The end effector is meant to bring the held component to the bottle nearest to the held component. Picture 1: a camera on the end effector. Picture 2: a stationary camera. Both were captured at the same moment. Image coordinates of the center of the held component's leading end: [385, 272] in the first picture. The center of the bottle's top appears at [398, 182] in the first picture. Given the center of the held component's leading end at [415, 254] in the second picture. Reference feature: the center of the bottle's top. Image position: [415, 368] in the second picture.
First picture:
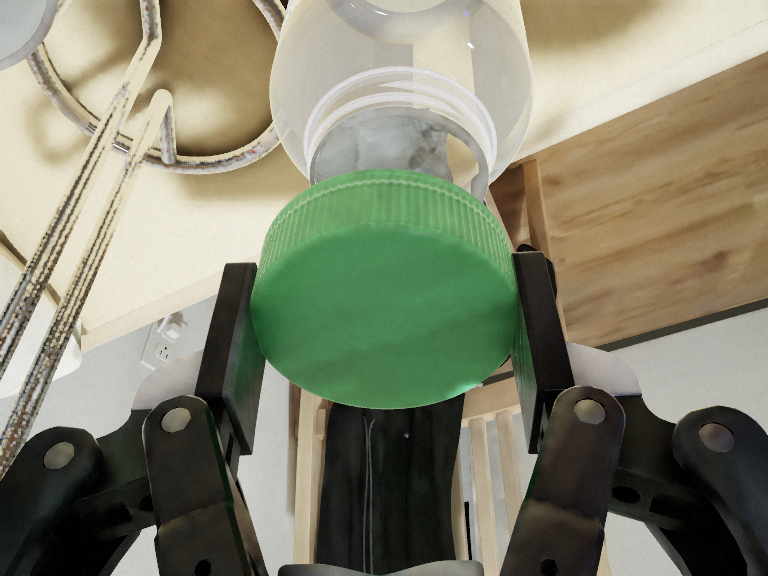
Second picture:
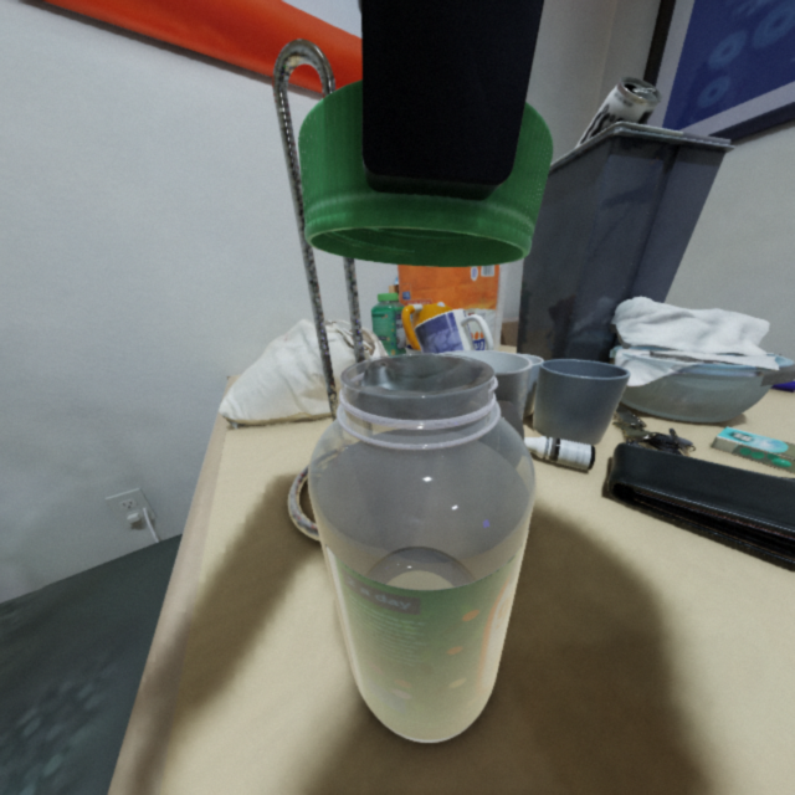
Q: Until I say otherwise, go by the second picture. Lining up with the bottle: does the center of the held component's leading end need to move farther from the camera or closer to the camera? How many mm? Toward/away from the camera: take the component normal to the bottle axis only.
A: closer, 2.4 mm
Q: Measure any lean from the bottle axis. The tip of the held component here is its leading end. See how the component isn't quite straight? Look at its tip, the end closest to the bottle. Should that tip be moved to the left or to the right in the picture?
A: Right
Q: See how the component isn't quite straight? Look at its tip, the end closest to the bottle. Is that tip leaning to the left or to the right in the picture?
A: Left
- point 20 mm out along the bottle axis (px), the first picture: [397, 235]
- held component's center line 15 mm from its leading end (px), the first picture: [384, 318]
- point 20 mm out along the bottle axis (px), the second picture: [413, 302]
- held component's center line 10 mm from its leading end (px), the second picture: [418, 211]
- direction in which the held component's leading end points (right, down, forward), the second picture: [-0.06, 0.92, 0.40]
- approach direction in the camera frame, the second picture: [0.05, 0.93, 0.38]
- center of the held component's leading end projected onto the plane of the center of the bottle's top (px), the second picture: [417, 366]
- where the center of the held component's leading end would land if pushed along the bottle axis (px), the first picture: [389, 180]
